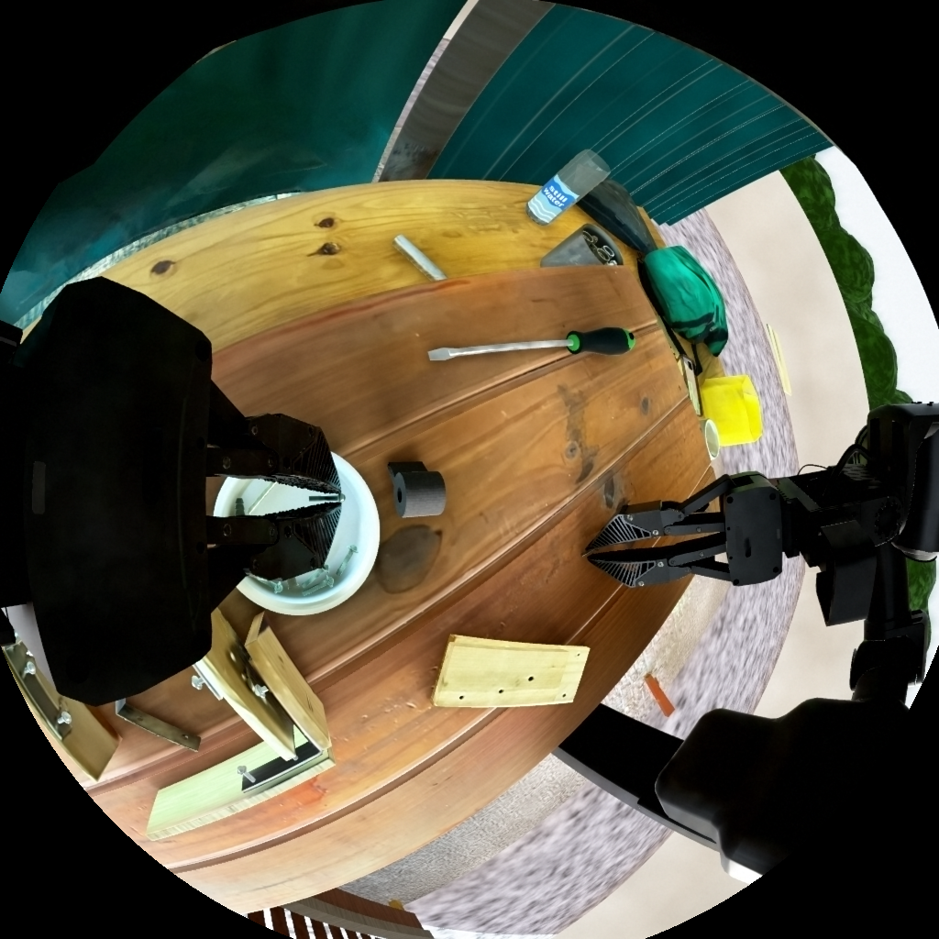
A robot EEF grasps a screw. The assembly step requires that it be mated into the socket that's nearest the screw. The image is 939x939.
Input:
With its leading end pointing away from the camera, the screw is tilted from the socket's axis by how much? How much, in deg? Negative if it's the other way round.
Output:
-13

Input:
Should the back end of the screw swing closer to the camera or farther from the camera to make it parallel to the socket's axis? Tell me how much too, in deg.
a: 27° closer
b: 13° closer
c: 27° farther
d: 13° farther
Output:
b

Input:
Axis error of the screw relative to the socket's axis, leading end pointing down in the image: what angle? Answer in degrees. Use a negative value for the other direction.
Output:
1
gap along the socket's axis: 0.0317 m
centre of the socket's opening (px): [399, 494]
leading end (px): [345, 497]
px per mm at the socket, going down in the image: 1.7
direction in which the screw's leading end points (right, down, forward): [0.97, -0.03, 0.26]

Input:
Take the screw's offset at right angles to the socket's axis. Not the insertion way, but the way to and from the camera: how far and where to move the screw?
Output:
8.5 mm closer to the camera
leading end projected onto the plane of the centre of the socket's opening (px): [395, 495]
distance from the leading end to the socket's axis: 0.0085 m
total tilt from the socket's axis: 13°
